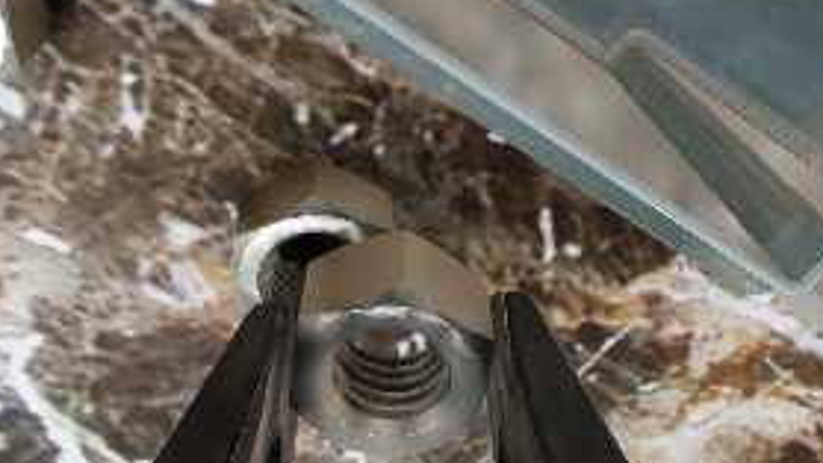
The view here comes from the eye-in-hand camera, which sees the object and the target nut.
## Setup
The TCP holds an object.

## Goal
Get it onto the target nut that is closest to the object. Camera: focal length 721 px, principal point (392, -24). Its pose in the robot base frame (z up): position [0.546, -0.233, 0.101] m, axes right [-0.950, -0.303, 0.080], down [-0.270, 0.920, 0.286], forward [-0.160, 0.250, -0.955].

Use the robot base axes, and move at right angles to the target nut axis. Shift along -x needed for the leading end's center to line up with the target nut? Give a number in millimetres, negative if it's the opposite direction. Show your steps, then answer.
Move right ≈ -10.6 mm, along [-0.95, -0.32, 0.00]
Move to the far side ≈ 1.4 mm, along [-0.32, 0.95, 0.00]
x: -10.6 × -0.95 + 1.4 × -0.32 = 9.6 mm
Answer: -9.6
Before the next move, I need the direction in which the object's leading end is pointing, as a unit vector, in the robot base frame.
[-0.09, -0.04, -1.00]
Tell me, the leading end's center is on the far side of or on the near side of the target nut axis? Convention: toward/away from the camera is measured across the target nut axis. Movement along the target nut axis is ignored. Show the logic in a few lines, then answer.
Leading end at (391, 307), target nut at (315, 280)
Gap along the axis ≈ 8.1 mm
Pushed straight on, it lands at (387, 267)
Its miss has a component of 8.0 px to the near side
Scale that way ≈ 5.73 px/mm
Offset = 8.0 / 5.73 = 1.4 mm
Answer: near side
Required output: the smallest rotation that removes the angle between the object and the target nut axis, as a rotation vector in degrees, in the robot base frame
[2, -5, 0]
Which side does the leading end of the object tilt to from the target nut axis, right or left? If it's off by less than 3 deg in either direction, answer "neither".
right
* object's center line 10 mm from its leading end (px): (389, 367)
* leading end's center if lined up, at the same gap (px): (313, 321)
